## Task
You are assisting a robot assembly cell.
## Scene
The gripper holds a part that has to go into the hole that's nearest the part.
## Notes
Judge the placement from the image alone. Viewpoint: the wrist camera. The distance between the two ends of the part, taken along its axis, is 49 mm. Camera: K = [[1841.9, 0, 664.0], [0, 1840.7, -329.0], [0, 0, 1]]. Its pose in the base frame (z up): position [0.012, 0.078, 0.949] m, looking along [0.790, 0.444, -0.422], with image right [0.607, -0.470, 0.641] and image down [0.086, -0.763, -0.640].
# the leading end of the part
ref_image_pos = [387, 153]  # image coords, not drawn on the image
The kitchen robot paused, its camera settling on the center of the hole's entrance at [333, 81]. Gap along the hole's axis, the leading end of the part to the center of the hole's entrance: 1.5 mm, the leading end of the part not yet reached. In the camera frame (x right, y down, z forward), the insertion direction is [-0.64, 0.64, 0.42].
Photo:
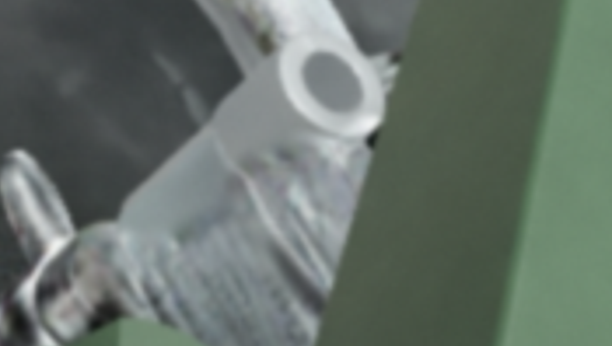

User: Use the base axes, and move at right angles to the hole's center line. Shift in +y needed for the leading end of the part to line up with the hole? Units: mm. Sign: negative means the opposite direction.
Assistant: 8.7
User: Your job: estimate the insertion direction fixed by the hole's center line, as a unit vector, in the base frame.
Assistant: [0.00, 0.00, -1.00]
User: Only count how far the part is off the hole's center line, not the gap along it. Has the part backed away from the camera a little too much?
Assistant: No
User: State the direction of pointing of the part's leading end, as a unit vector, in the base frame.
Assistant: [0.01, -0.02, -1.00]
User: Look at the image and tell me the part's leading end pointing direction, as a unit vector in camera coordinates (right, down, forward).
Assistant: [-0.63, 0.66, 0.42]
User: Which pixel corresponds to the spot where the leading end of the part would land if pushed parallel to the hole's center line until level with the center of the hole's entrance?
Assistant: [377, 162]
